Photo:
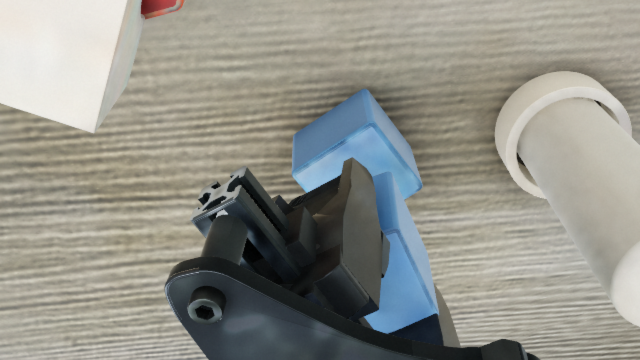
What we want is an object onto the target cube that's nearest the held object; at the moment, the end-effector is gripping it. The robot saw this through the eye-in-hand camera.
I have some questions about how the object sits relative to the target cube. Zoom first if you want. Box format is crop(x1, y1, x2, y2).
crop(250, 50, 510, 310)
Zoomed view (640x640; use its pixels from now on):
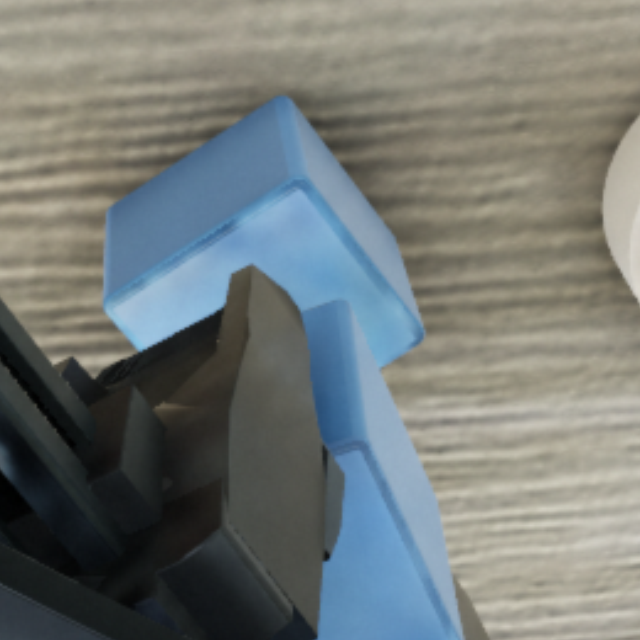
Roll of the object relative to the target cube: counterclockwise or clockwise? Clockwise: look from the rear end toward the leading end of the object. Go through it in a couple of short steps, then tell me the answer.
Across its leading end, its midline runs from (142, 483) to (396, 400)
Matched to the target cube, that would run from (158, 505) to (382, 376)
So it's rolled about 14° clockwise
=> clockwise
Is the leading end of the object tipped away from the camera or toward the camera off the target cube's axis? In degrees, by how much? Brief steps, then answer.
If it were straight, the object would be seen about 33° from end-on
It's seen about 35° from end-on
Its rear end leans 35 - 33 = 2° away from the camera, so its leading end points toward the camera
=> toward, 2°
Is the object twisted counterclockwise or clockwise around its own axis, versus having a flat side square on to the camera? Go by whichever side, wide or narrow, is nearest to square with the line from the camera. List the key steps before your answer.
Across its leading end, its midline runs from (142, 483) to (396, 400)
Square to the camera, that would run from (132, 448) to (403, 436)
So it's rolled about 19° counterclockwise
=> counterclockwise
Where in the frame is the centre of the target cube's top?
(265, 324)
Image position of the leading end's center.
(267, 442)
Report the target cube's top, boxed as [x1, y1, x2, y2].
[96, 170, 432, 464]
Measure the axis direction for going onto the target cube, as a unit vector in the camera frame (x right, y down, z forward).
[-0.02, -0.48, 0.88]
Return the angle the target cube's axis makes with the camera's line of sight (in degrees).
29°
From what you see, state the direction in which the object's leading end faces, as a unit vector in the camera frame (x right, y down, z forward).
[0.02, -0.51, 0.86]
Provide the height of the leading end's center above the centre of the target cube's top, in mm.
26.9 mm
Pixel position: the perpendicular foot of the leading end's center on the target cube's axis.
(282, 440)
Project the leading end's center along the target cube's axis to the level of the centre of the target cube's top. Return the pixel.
(252, 326)
